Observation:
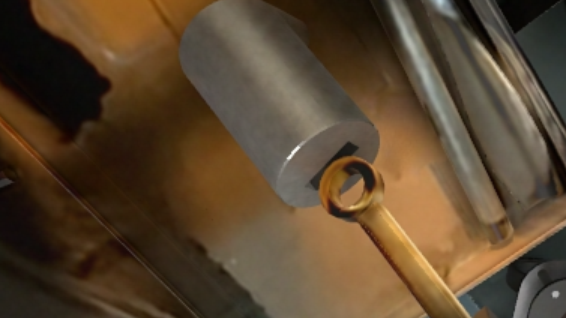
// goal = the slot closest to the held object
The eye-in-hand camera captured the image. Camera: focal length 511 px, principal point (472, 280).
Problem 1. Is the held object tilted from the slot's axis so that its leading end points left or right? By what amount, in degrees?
right, 1 degree
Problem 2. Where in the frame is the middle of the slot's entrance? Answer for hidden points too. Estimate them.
(331, 166)
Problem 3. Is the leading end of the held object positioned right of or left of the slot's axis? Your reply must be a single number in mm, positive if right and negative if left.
0.5
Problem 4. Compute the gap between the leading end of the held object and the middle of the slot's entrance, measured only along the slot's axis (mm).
1.1 mm
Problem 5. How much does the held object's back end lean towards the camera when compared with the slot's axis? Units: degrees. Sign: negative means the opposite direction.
5
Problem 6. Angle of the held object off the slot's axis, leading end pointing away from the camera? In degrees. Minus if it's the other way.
5
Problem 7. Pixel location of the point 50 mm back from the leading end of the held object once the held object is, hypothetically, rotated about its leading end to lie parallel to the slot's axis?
(435, 292)
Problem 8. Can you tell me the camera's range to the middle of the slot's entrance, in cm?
16.6 cm
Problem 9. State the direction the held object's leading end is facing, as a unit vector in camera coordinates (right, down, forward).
[-0.60, -0.74, 0.29]
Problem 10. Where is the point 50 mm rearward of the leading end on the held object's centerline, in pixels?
(430, 291)
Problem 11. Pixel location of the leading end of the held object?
(335, 168)
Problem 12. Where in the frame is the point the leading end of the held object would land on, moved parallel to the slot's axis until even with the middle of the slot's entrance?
(333, 166)
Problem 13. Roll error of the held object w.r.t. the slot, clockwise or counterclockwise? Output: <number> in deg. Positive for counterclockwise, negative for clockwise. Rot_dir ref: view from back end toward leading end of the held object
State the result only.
-1
